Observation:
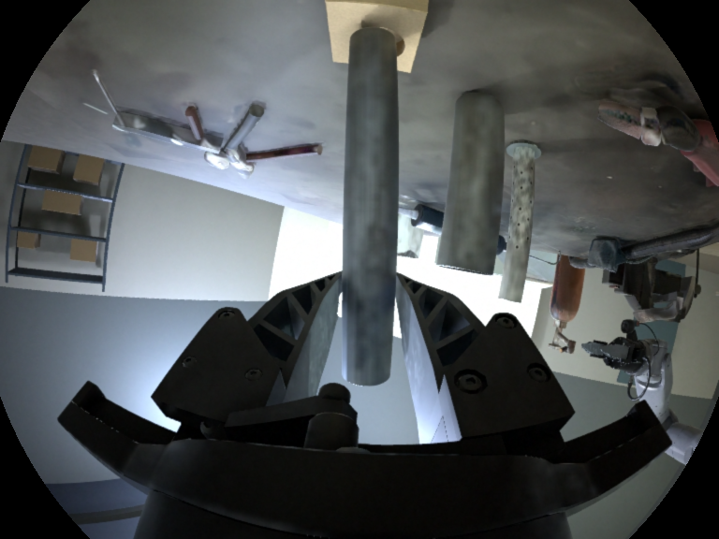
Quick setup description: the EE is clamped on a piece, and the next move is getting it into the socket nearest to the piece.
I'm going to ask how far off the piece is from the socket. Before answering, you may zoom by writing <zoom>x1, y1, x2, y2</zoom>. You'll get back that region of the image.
<zoom>230, 0, 500, 270</zoom>
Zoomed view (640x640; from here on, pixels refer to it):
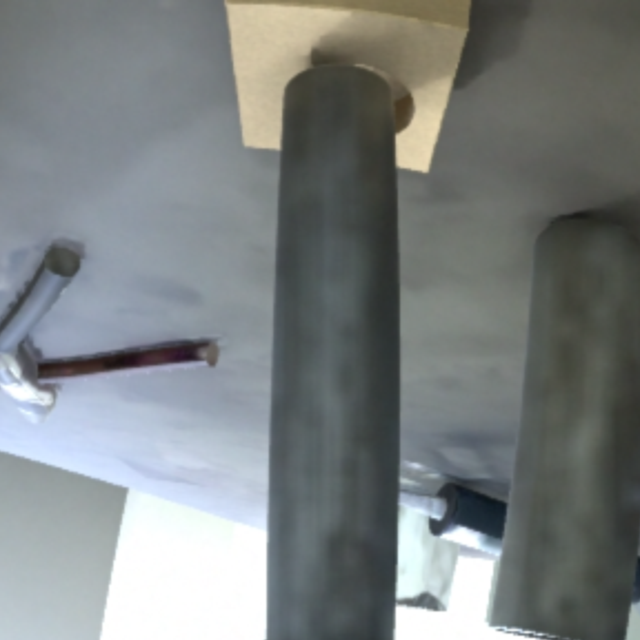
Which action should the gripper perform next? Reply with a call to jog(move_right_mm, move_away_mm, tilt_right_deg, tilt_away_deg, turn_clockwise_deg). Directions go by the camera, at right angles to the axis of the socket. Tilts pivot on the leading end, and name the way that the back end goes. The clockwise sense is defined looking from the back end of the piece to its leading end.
jog(4.1, 6.7, -10, -5, 0)
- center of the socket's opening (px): (357, 104)
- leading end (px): (338, 96)
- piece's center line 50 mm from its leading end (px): (336, 302)
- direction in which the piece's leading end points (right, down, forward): [0.02, -0.99, -0.14]
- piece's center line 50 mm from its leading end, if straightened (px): (291, 285)
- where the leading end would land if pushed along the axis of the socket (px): (343, 79)
